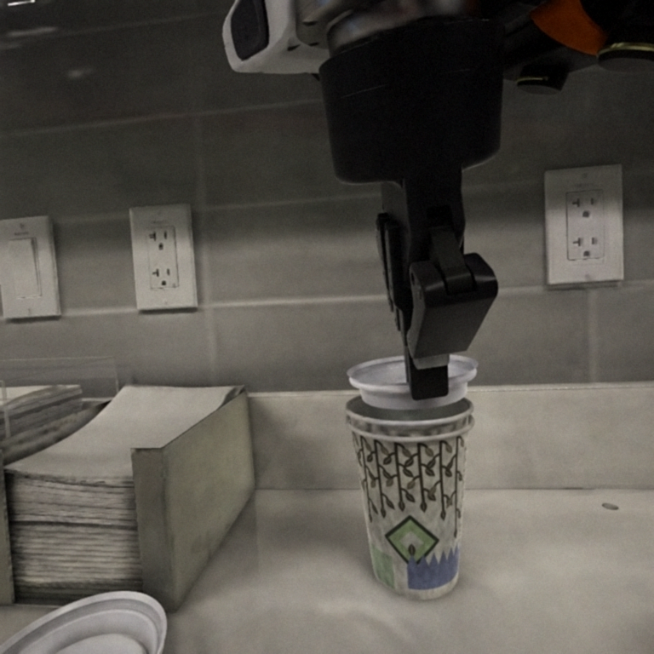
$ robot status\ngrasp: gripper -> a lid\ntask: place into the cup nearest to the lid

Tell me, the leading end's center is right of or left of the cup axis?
Right
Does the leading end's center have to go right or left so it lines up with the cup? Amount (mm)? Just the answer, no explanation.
Left, 4 mm
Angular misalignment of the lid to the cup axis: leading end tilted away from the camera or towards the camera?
Away
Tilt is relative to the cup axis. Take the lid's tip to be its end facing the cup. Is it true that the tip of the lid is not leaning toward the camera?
Yes
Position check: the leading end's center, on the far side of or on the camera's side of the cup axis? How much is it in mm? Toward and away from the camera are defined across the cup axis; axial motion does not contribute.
Can't tell exactly from this view: probably between 3 mm to the far side and 14 mm to the far side. A closer look or another angle would help.
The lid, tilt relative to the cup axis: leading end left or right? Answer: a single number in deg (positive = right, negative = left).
3
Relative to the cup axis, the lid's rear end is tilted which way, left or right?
Left
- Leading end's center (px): [412, 393]
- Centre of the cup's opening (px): [407, 403]
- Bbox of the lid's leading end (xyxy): [362, 381, 466, 410]
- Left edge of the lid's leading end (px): [362, 396]
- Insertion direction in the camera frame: [0.05, 1.00, 0.05]
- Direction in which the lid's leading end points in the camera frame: [0.12, 0.99, 0.08]
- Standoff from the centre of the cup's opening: 5 mm
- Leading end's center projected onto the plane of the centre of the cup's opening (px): [412, 401]
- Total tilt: 4 degrees
